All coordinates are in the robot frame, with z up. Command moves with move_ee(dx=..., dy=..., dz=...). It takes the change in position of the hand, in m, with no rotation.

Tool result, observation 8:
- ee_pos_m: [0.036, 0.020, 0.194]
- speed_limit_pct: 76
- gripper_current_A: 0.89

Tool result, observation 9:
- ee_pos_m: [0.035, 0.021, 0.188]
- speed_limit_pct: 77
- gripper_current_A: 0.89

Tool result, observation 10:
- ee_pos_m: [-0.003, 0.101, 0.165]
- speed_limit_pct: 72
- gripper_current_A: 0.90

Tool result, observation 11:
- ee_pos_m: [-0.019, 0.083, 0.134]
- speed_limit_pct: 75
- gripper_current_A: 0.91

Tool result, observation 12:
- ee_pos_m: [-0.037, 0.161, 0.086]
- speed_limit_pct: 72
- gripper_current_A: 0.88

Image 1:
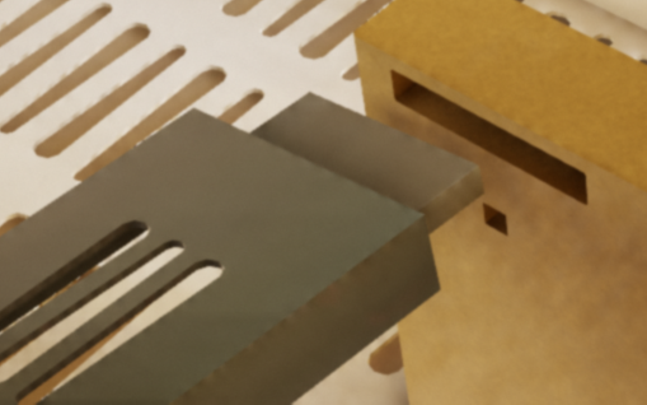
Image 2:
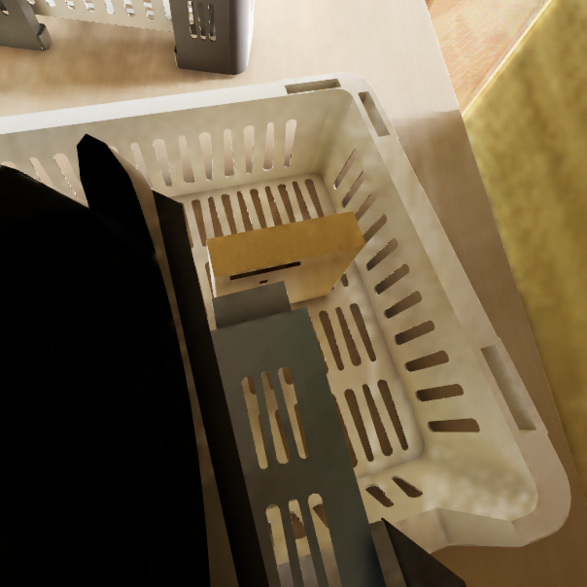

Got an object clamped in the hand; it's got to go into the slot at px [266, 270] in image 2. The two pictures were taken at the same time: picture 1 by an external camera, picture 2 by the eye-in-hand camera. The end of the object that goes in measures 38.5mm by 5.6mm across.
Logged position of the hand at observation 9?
[0.035, 0.021, 0.188]
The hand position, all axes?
[-0.037, 0.161, 0.086]
